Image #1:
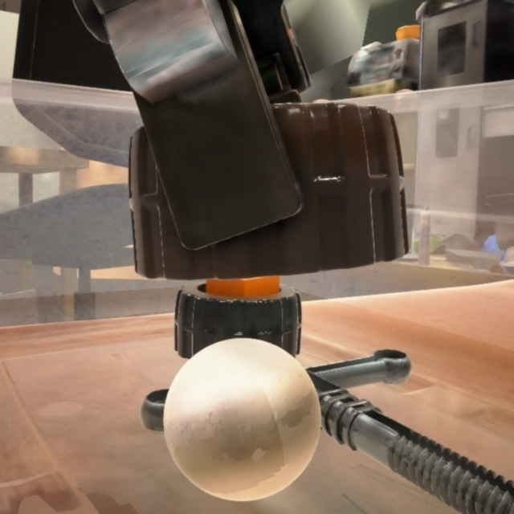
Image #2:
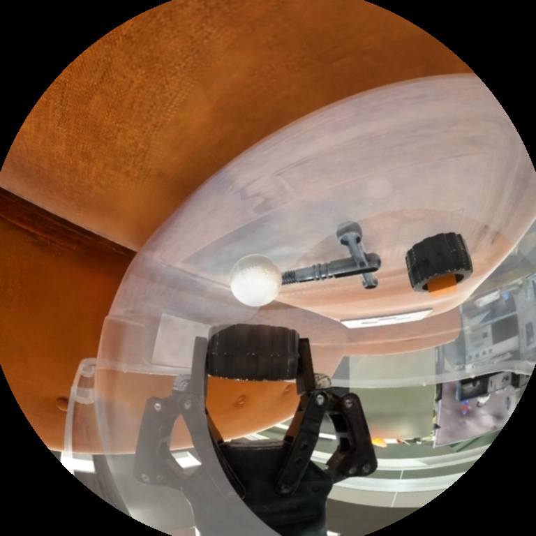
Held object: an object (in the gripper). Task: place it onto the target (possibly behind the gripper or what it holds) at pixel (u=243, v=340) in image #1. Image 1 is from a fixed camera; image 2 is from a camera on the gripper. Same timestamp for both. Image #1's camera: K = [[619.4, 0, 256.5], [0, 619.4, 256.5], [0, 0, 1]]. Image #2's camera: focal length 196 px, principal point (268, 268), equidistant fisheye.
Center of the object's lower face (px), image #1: (271, 264)
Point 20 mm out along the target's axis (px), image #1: (245, 255)
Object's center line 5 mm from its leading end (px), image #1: (269, 242)
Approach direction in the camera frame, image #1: [-0.02, 1.00, 0.08]
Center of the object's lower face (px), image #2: (254, 332)
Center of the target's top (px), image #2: (254, 305)
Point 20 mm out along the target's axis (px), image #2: (254, 334)
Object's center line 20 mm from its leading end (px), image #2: (252, 361)
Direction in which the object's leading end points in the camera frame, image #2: [0.02, -0.87, 0.49]
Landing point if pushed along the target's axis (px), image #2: (254, 307)
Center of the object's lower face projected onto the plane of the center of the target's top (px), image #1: (270, 342)
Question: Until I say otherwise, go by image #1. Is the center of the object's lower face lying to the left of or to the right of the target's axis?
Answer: Right
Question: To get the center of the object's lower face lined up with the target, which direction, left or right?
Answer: Left
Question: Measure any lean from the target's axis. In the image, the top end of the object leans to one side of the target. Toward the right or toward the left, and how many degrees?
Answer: Toward the left, 5°
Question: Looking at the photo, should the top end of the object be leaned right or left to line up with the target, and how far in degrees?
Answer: Right, 5°
